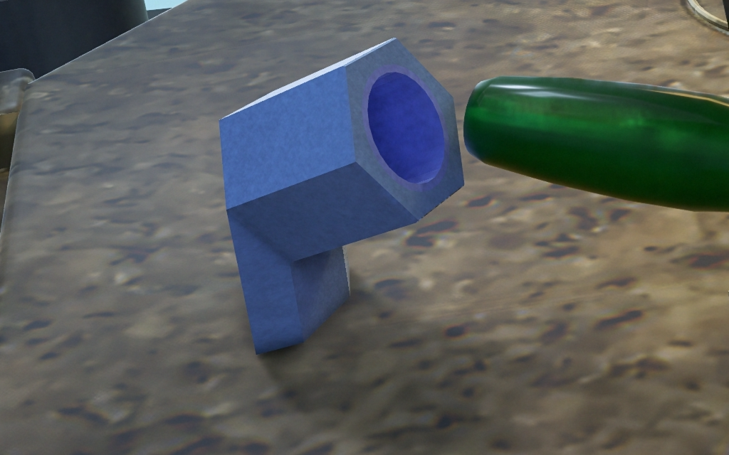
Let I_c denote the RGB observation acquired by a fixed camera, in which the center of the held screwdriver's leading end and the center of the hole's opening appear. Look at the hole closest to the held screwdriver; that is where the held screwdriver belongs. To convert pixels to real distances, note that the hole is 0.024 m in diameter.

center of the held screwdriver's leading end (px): (472,117)
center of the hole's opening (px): (407,127)
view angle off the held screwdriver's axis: 67 degrees
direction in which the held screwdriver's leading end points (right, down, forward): [-0.87, -0.18, 0.46]
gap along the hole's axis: 7.1 mm
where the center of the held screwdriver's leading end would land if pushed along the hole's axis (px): (446,126)
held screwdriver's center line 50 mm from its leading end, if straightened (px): (682,39)
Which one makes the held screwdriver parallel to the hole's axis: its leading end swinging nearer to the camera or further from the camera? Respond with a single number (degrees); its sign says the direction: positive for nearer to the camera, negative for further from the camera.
-7
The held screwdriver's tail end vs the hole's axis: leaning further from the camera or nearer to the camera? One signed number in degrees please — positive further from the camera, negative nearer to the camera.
+7
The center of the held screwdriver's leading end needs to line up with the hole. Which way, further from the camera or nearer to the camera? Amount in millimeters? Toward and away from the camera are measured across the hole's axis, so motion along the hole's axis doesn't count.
nearer, 13.3 mm
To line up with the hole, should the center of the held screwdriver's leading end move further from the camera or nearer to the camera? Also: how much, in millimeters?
nearer, 13.3 mm
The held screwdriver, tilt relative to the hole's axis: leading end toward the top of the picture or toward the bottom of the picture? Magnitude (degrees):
up, 27 degrees
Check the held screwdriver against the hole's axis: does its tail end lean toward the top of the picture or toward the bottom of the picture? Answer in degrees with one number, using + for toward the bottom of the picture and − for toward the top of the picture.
+27
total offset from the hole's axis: 13.6 mm
